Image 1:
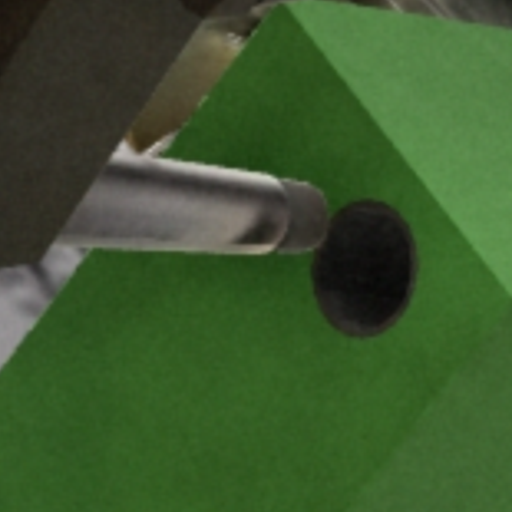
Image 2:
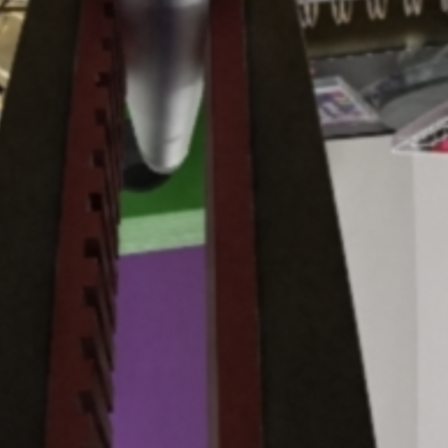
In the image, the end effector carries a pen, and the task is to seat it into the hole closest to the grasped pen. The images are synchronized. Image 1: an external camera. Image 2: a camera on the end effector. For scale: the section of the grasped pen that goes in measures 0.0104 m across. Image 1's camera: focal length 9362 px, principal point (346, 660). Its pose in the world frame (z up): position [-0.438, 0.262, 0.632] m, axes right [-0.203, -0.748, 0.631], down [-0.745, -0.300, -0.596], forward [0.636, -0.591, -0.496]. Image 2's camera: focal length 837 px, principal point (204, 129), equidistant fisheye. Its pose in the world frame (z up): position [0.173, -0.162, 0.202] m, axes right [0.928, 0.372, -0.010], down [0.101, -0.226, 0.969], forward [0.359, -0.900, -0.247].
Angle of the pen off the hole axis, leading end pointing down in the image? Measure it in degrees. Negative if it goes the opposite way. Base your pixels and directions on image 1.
-1
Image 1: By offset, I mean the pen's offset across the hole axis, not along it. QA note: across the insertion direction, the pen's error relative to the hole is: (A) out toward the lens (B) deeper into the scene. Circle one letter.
B
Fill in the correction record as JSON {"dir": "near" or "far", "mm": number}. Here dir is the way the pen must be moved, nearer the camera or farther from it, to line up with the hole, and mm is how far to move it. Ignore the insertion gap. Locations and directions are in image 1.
{"dir": "near", "mm": 2.2}
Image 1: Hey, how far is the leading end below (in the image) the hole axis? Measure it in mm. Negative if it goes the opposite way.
-4.5
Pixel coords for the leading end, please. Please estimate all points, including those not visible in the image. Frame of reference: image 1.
(306, 218)
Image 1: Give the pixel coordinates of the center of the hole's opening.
(364, 268)
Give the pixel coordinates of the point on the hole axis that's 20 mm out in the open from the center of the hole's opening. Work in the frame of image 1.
(240, 253)
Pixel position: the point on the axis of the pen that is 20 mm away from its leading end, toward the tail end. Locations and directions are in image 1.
(180, 206)
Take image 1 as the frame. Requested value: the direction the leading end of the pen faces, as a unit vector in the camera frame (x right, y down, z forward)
[0.65, 0.03, 0.76]
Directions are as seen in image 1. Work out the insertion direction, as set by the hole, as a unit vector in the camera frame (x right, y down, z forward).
[0.64, 0.05, 0.76]
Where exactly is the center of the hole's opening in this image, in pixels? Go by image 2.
(138, 154)
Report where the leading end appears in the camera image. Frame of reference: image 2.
(163, 154)
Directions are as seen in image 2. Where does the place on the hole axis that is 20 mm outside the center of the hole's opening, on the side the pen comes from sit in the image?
(136, 128)
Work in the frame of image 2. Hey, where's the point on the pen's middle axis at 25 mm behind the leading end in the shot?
(163, 115)
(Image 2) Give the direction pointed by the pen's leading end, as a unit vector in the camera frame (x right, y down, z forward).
[-0.04, 0.26, 0.96]
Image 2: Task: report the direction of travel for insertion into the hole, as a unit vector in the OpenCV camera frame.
[-0.06, 0.25, 0.97]
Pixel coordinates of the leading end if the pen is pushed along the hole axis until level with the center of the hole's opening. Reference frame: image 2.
(163, 163)
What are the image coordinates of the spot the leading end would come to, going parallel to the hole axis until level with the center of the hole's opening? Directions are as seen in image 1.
(354, 224)
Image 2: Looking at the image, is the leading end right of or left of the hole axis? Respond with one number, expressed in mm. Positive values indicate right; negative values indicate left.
4.7
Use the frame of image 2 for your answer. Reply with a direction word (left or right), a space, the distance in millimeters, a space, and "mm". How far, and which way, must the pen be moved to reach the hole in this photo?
left 4.7 mm
